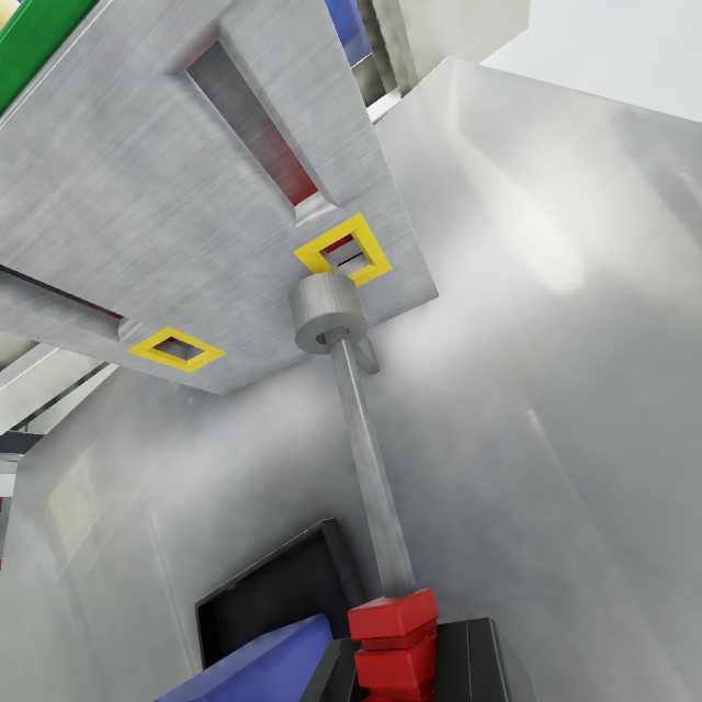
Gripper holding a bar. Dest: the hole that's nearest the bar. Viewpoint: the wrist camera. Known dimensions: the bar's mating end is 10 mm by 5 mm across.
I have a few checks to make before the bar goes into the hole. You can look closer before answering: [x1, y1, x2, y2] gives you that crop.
[280, 290, 410, 420]
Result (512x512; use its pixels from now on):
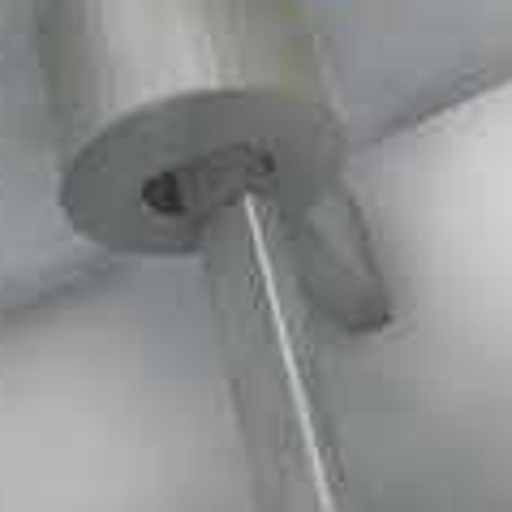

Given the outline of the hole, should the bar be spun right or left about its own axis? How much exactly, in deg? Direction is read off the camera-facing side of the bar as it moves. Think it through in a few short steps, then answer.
Across its leading end, its midline runs from (205, 241) to (263, 190)
Matched to the hole, that would run from (194, 234) to (273, 196)
So it's rolled about 22° left
So: Right, 22°

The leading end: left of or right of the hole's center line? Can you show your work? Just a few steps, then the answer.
Leading end at (233, 216), hole at (207, 180)
Gap along the axis ≈ 5.4 mm
Pushed straight in, it lands at (224, 175)
Its miss has a component of 17.6 px right
Scale that way ≈ 8.92 px/mm
Offset = 17.6 / 8.92 = 2.0 mm
So: Right

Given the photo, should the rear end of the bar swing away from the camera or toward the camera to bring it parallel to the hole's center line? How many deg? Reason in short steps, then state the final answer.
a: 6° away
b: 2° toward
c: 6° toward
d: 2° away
Leading end at (233, 216)
30 mm back along its center line: (294, 462)
If it were straight, that would be at (296, 473)
The difference has a component of 9.5 px toward the camera
At about 3.26 px/mm, that's 9.5 / 3.26 = 2.9 mm
Its rear end leans asin(2.9 / 30) = 6° that way, so its leading end points away from the camera
So: a

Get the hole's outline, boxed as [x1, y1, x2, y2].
[139, 141, 274, 216]

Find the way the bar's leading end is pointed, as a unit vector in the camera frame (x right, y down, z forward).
[-0.22, -0.80, 0.56]
